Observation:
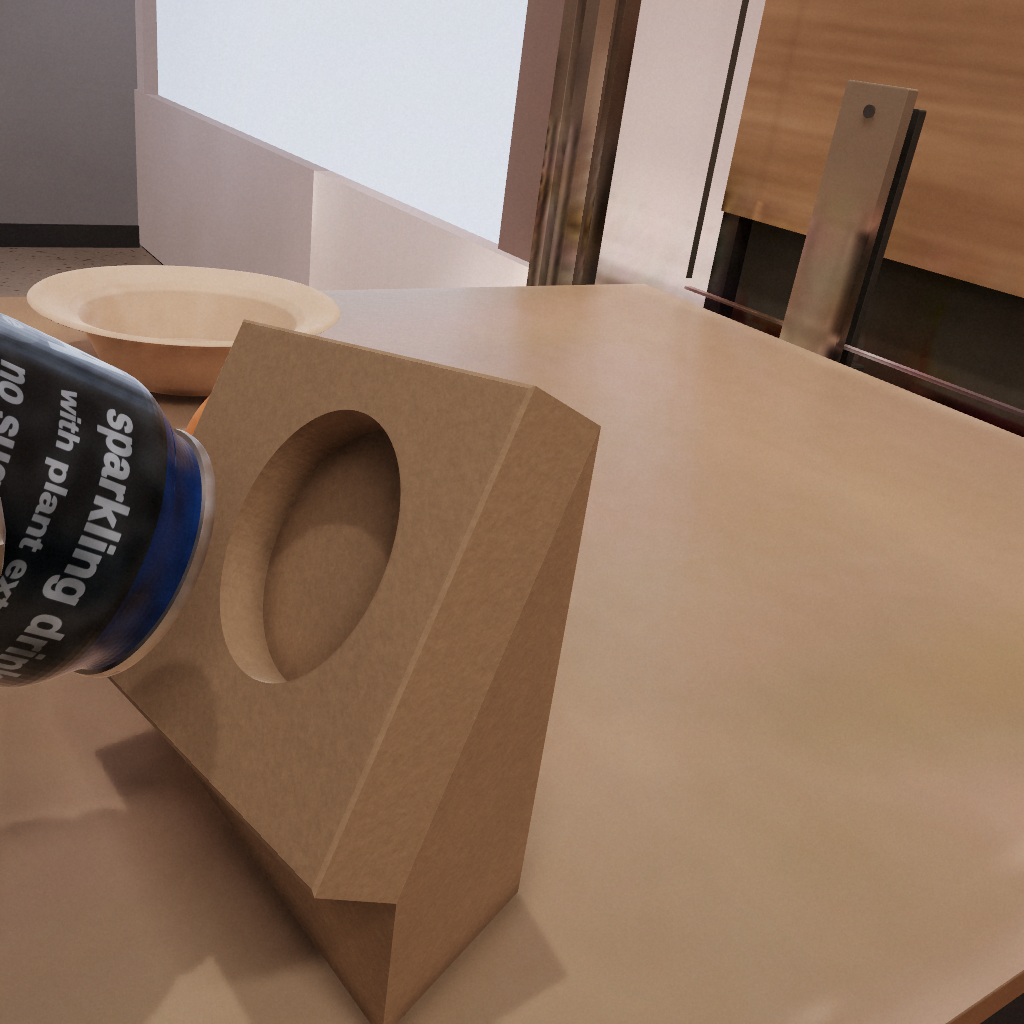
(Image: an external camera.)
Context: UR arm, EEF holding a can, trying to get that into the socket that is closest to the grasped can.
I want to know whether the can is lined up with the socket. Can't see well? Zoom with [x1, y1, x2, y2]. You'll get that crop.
[0, 320, 600, 920]
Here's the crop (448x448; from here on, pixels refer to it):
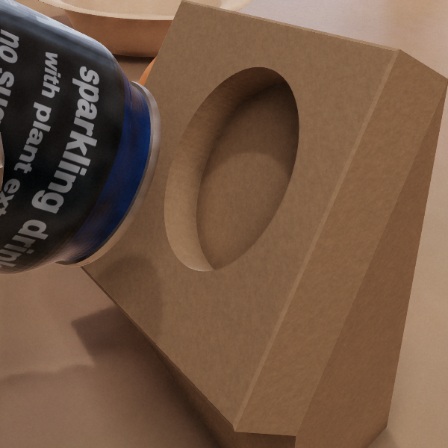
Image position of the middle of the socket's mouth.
(226, 165)
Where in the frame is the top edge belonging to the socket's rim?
(262, 67)
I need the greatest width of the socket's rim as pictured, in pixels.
215 px
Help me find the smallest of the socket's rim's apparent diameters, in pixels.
117 px
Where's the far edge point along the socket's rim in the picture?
(175, 150)
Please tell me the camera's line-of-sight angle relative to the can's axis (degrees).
61°
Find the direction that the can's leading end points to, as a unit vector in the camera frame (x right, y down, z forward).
[0.60, 0.33, 0.73]
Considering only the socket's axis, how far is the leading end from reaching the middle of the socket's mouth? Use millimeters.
23.6 mm
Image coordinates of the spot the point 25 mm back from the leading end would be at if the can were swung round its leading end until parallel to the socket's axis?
(12, 144)
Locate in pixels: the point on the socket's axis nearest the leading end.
(154, 139)
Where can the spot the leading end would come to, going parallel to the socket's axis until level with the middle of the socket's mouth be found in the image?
(172, 194)
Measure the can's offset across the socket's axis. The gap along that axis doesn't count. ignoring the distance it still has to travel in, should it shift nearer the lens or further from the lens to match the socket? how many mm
nearer the lens, 22.8 mm
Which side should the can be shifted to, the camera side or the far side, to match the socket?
The camera side, 22.8 mm.
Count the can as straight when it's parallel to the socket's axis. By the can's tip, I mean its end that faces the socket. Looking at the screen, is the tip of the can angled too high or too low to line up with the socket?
Too low
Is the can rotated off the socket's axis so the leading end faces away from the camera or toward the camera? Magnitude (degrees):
away, 4°
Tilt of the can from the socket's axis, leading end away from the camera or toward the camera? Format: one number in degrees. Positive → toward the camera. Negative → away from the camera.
-4
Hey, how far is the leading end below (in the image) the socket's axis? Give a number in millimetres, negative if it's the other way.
+13.2
